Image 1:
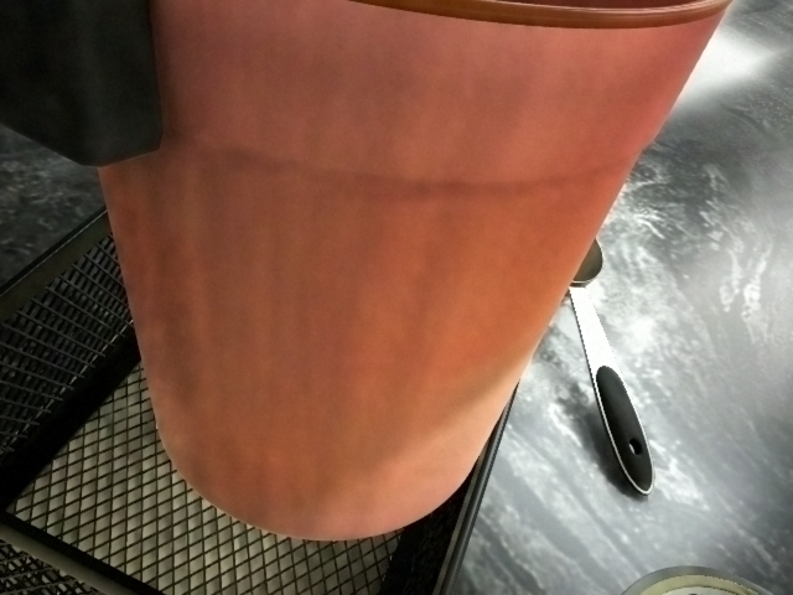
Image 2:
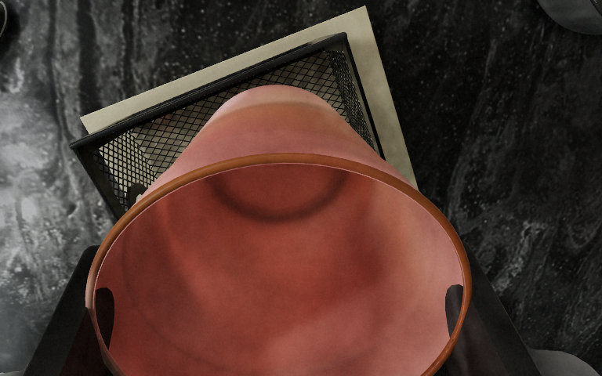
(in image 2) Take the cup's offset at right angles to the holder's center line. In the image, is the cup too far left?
No
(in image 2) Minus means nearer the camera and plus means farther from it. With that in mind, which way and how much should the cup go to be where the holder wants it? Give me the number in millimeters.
+20 mm
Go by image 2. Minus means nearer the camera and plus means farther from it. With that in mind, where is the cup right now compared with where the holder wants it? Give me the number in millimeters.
-20 mm
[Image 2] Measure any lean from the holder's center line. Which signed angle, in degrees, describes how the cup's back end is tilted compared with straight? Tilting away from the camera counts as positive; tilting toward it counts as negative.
+9°
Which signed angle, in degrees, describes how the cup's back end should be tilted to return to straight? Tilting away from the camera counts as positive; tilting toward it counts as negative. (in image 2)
-9°
